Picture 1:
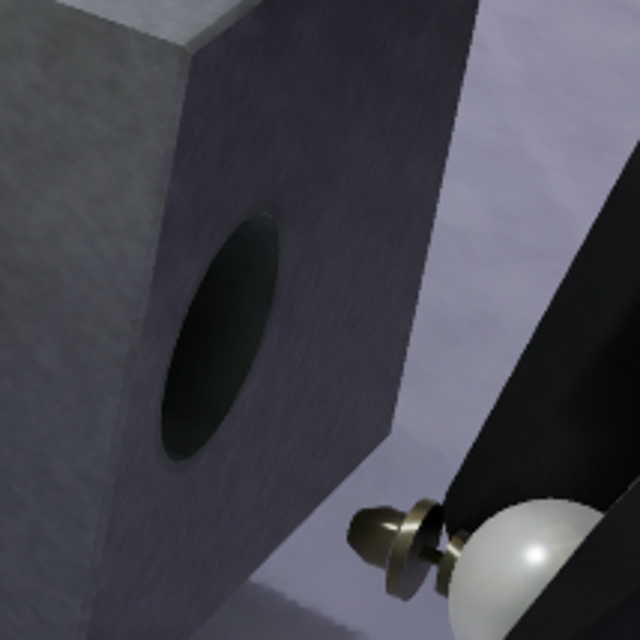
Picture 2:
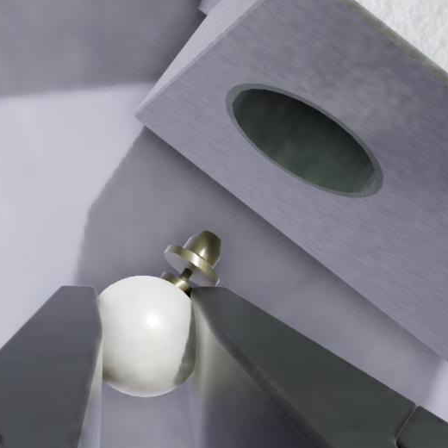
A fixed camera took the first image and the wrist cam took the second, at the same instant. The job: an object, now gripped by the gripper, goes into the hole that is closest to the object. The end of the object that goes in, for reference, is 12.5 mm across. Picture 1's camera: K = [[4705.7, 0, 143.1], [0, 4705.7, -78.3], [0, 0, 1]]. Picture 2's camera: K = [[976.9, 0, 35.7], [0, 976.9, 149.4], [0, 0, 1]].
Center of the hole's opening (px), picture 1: x=221, y=337
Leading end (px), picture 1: x=351, y=525
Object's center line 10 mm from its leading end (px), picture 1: x=493, y=579
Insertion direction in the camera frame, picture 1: [-0.89, -0.31, 0.34]
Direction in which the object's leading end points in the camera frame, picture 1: [-0.89, -0.30, 0.35]
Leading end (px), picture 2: x=213, y=235
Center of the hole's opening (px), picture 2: x=301, y=142
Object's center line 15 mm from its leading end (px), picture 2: x=138, y=343
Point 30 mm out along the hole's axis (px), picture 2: x=142, y=373
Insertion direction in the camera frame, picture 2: [0.59, -0.76, 0.26]
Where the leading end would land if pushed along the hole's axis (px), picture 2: x=266, y=160
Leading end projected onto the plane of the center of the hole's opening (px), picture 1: x=197, y=465

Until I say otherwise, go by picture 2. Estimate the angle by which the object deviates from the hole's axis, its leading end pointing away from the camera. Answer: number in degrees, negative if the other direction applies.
+1

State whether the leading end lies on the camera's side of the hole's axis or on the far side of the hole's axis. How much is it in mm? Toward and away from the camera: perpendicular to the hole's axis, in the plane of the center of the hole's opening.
9.5 mm to the far side

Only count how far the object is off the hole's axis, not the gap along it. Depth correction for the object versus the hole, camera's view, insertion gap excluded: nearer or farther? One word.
nearer

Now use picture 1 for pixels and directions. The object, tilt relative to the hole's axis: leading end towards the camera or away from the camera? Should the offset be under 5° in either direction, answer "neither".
neither

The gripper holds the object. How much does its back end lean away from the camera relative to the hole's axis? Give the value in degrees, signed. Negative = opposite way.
-1
